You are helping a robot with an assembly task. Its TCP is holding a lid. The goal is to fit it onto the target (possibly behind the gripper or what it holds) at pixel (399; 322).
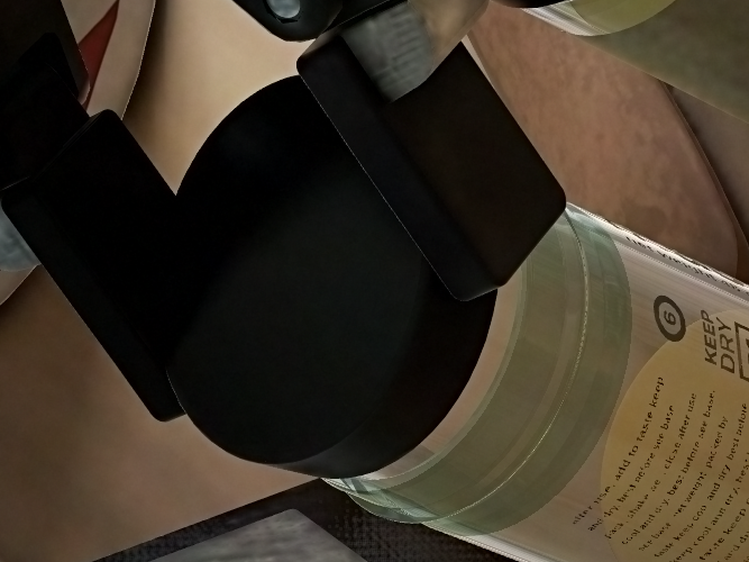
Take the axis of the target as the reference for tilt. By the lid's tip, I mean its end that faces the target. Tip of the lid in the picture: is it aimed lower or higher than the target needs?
higher

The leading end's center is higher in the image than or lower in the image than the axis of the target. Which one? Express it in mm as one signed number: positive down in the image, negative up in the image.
-2.7

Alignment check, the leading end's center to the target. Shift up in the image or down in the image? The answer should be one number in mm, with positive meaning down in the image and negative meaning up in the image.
2.7

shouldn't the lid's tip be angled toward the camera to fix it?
yes

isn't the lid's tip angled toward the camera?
no

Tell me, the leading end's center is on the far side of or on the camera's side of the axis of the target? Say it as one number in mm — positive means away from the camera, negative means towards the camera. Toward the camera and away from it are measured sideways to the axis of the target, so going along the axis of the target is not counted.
2.0

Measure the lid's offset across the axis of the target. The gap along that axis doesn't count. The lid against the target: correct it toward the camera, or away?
toward the camera

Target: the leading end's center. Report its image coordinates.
(355, 281)

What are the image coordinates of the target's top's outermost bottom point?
(330, 488)

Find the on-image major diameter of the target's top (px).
358 px

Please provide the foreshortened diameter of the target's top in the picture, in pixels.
230 px

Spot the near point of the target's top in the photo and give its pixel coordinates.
(509, 369)

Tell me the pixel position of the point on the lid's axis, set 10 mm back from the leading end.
(300, 269)

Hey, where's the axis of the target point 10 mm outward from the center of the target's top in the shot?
(344, 299)

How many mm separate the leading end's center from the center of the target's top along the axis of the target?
7.8 mm

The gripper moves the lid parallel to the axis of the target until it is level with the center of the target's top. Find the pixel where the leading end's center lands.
(398, 300)

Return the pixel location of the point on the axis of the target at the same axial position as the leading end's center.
(357, 305)
